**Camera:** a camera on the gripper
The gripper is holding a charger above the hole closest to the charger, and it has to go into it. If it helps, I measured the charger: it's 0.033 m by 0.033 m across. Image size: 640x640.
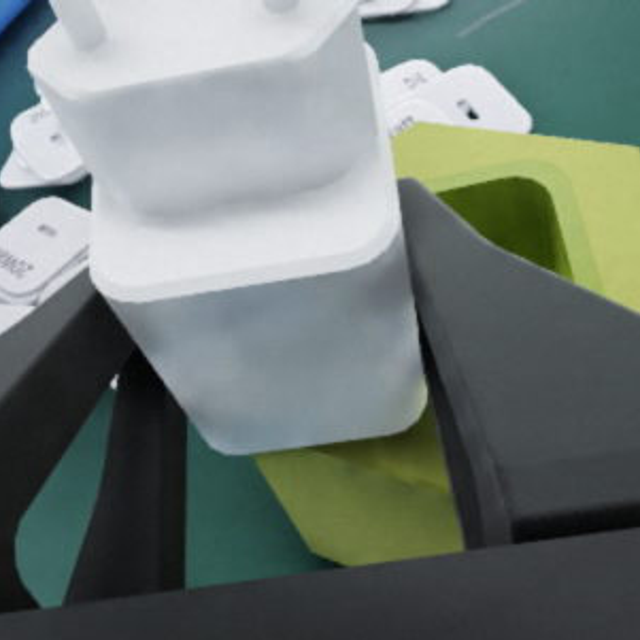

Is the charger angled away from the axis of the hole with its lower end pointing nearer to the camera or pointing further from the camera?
Further
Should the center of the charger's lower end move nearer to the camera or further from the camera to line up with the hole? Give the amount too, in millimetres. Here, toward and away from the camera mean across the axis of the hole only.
Further, 7.5 mm
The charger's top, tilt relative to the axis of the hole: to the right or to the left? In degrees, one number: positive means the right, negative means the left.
3.4
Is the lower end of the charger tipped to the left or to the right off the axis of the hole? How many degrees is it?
Left, 3.4°
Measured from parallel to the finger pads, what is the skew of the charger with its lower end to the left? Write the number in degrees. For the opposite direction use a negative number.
0.3
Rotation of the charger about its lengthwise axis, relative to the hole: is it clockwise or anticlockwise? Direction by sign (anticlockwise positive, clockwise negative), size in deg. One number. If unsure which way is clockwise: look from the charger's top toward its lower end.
0.7
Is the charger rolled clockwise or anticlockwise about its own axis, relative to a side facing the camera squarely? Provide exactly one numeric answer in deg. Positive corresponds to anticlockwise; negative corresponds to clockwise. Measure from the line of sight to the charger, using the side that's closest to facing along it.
-13.9
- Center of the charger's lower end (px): (307, 344)
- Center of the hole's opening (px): (441, 277)
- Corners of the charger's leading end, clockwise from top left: (198, 269), (404, 235), (433, 431), (200, 462)
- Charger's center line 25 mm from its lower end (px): (271, 250)
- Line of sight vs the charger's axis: 30.2°
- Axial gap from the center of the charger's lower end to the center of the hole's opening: 4.1 mm
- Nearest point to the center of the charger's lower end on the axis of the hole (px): (436, 259)
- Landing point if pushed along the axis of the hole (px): (314, 360)
